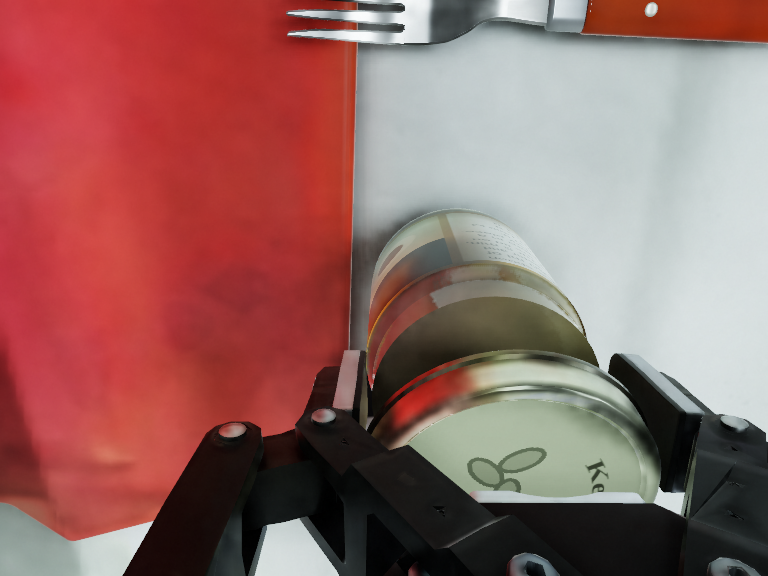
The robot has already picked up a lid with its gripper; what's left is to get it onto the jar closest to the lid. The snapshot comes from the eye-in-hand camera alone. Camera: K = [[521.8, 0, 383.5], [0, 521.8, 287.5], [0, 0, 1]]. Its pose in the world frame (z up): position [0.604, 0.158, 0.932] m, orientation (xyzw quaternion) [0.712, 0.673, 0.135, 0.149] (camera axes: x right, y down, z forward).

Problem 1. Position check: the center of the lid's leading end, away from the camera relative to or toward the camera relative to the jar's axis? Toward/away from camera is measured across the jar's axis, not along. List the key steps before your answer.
Leading end at (501, 463), jar at (485, 400)
Gap along the axis ≈ 19.5 mm
Pushed straight on, it lands at (488, 417)
Its miss has a component of 17.5 px away from the camera
Scale that way ≈ 2.77 px/mm
Offset = 17.5 / 2.77 = 6.3 mm
Answer: Away

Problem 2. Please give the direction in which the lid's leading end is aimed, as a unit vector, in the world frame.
[-0.11, 0.00, -0.99]

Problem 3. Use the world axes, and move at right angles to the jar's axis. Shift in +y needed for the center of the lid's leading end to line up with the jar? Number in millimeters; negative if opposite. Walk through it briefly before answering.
Move right ≈ 0.7 mm, along [-0.24, 0.97, 0.00]
Move away from the camera ≈ -6.3 mm, along [0.97, 0.24, 0.00]
y: 0.7 × 0.97 + -6.3 × 0.24 = -0.8 mm
Answer: -0.8

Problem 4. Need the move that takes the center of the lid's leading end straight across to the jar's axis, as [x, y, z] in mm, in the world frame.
[-6.3, -0.9, 0.0]

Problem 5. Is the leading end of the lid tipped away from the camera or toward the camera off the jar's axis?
Toward

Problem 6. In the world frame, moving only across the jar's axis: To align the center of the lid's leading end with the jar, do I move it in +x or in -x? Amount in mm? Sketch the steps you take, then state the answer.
Move right ≈ 0.7 mm, along [-0.24, 0.97, 0.00]
Move away from the camera ≈ -6.3 mm, along [0.97, 0.24, 0.00]
x: 0.7 × -0.24 + -6.3 × 0.97 = -6.3 mm
Answer: 6.3 mm -x
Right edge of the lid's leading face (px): (646, 432)
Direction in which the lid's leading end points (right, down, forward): [0.00, -0.49, 0.87]
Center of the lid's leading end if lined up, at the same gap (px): (498, 444)
